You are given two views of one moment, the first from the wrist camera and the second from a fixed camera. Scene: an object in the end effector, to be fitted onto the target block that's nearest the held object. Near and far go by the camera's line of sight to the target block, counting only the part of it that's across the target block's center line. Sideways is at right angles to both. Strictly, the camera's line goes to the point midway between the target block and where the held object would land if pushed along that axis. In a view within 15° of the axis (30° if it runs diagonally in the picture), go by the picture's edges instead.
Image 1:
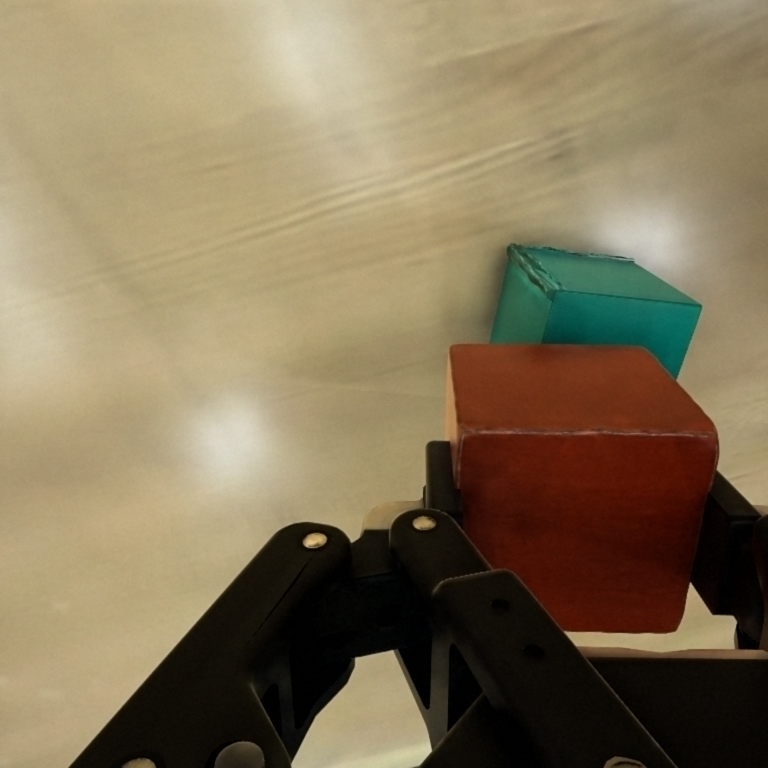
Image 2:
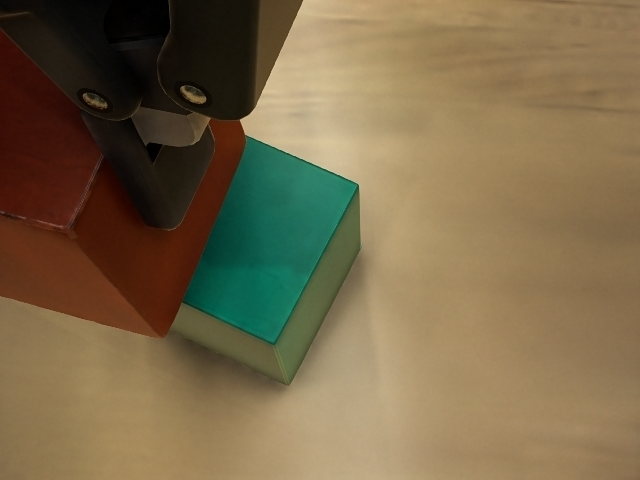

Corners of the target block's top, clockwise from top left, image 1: (551, 287), (705, 304), (656, 442), (514, 432)
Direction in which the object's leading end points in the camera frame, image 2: [0.17, 0.43, 0.88]
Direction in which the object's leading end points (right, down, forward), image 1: [0.04, -0.39, 0.92]
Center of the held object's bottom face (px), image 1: (537, 429)
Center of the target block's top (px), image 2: (232, 222)
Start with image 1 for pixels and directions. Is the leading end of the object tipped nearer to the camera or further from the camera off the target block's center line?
Further
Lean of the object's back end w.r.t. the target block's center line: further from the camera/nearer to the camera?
Nearer
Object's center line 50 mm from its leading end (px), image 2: (7, 85)
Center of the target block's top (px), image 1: (606, 370)
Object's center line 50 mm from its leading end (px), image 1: (577, 540)
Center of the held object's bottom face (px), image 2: (108, 213)
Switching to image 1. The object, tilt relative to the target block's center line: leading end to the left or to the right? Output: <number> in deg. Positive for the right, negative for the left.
5
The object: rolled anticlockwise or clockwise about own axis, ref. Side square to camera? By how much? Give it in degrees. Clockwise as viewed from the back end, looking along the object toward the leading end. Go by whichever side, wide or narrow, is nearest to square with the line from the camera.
Clockwise, 22 degrees
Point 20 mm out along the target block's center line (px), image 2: (221, 188)
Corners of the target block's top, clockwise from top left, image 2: (193, 109), (361, 183), (275, 347), (100, 263)
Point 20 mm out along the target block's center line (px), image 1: (638, 401)
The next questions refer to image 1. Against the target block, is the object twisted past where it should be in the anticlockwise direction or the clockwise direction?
anticlockwise
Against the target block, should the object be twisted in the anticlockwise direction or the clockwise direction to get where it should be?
clockwise
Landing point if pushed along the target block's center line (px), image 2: (121, 234)
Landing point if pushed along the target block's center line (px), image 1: (522, 407)
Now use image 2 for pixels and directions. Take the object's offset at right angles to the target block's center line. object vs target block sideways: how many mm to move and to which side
24.5 mm, right
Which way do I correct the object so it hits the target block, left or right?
right
